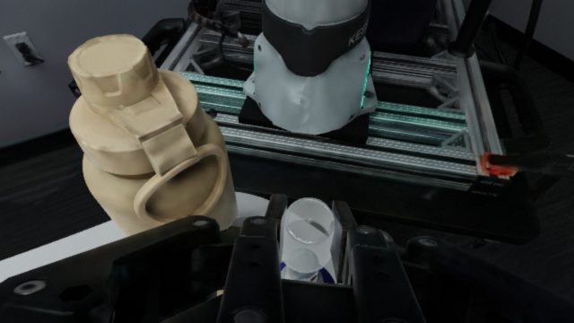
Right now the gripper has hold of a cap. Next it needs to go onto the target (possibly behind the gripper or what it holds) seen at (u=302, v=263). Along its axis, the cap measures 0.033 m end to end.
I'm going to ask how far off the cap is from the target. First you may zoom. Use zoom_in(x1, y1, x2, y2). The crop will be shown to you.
zoom_in(240, 190, 360, 310)
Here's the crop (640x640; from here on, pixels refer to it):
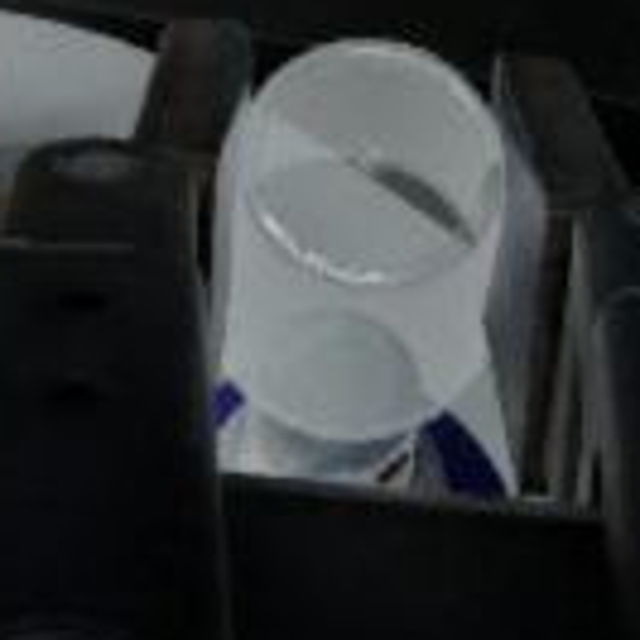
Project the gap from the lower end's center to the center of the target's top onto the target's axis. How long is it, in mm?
18.3 mm
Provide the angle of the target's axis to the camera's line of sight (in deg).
22°
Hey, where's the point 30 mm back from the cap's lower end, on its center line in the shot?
(368, 171)
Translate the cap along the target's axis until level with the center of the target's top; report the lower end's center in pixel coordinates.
(338, 370)
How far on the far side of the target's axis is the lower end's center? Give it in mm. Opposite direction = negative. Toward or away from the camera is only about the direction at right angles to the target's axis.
1.9
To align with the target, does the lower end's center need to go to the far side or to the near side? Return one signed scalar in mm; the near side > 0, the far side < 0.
1.9
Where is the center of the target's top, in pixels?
(335, 388)
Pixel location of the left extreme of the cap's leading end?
(201, 269)
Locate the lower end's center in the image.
(348, 291)
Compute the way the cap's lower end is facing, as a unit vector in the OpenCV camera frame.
[-0.01, 0.52, 0.85]
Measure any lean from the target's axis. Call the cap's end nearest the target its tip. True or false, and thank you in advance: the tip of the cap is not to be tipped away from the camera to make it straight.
True
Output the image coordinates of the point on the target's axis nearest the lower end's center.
(344, 309)
